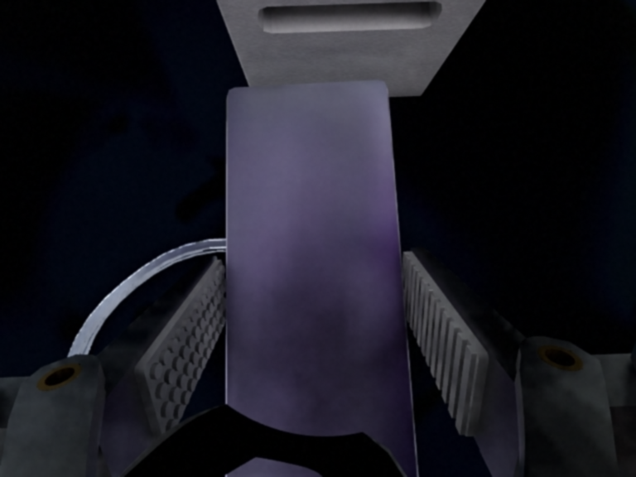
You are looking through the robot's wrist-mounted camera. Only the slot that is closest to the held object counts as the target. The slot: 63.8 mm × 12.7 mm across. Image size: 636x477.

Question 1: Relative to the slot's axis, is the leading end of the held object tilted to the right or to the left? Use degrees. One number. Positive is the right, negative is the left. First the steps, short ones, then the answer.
Leading end at [307, 88]
50 mm back along its center line: [311, 210]
If it were straight, that would be at [312, 213]
The difference has a component of 0.1 px to the right
At about 2.61 px/mm, that's 0.1 / 2.61 = 0.0 mm
Its tail end leans asin(0.0 / 50) = 0° that way
So: 0
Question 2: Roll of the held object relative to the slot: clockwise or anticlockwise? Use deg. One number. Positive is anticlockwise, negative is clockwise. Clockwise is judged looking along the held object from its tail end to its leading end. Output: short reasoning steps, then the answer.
Across its leading end, its midline runs from [230, 92] to [383, 84]
Matched to the slot, that would run from [230, 90] to [383, 86]
So it's rolled about 2° anticlockwise
So: 2
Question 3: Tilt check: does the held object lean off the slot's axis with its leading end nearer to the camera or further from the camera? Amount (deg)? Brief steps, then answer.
If it were straight, the held object would be seen about 62° from end-on
It's seen about 56° from end-on
Its tail end leans 62 - 56 = 6° nearer to the camera, so its leading end points further from the camera
So: Further, 6 deg
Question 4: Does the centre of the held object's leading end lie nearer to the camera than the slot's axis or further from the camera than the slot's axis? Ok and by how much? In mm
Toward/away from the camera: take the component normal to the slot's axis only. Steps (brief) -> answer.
Leading end at [307, 88], slot at [349, 18]
Gap along the axis ≈ 16.0 mm
Pushed straight in, it lands at [305, 49]
Its miss has a component of 27.4 px further from the camera
Scale that way ≈ 1.82 px/mm
Offset = 27.4 / 1.82 = 15.1 mm
So: Further, 15.1 mm
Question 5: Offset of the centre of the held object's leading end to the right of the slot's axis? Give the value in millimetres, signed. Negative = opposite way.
-16.9
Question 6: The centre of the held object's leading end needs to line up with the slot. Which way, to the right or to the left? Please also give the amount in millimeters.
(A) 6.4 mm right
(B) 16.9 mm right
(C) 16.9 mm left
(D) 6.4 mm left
B
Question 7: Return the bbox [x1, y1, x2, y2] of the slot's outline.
[254, 0, 447, 33]
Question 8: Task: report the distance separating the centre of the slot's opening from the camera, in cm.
13.6 cm
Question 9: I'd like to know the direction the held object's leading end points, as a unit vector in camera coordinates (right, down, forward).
[-0.04, -0.99, 0.15]
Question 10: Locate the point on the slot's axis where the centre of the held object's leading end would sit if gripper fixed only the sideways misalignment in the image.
[351, 62]
